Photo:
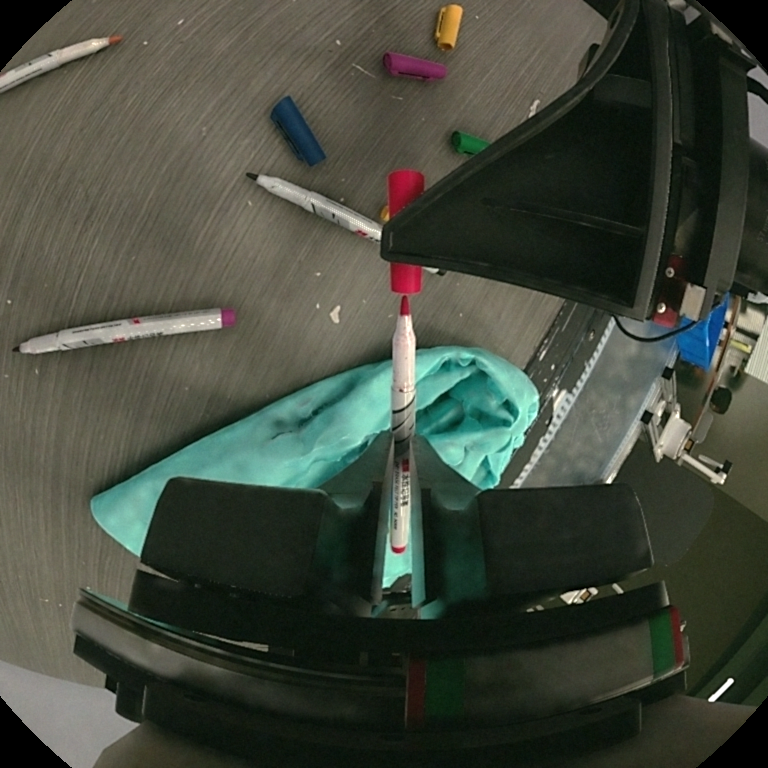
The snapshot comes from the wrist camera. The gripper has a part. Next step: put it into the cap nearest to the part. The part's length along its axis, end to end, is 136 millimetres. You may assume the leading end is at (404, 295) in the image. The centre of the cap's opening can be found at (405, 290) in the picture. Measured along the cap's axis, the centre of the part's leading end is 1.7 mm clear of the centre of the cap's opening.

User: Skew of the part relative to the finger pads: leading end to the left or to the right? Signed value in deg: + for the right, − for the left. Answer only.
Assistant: 0

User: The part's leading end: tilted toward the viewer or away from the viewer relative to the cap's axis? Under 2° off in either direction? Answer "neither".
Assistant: away

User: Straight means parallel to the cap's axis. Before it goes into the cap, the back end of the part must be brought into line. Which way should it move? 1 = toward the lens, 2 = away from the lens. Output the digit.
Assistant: 2

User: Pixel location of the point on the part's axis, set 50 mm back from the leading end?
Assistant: (402, 417)

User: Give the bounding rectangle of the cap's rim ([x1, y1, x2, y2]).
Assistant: [393, 287, 418, 293]

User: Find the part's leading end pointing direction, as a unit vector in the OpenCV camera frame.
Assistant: [0.00, -0.91, -0.42]

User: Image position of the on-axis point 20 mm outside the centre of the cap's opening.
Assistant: (405, 342)

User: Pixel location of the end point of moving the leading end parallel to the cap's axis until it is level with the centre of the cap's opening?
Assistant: (404, 290)
